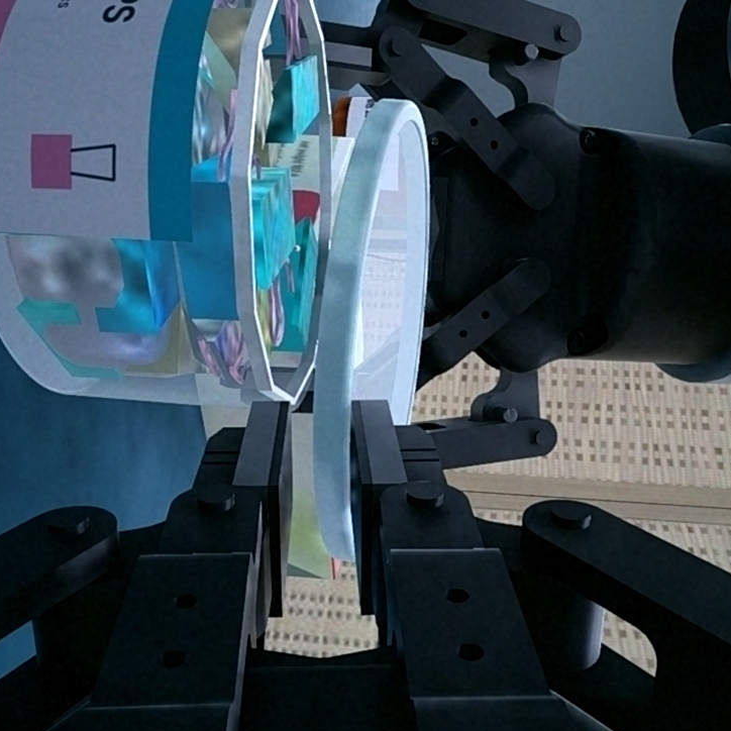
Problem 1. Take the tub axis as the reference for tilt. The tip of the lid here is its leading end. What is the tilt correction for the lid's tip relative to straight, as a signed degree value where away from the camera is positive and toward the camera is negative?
-3.6°
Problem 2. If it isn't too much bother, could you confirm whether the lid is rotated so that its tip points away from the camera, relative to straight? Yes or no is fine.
Yes
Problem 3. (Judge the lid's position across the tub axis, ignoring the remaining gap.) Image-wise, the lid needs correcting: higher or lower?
Higher
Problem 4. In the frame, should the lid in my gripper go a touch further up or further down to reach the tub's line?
up
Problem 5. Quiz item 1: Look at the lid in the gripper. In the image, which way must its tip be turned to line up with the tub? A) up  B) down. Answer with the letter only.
B
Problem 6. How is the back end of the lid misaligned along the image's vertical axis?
Tilted down
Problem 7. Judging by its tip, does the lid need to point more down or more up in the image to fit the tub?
down
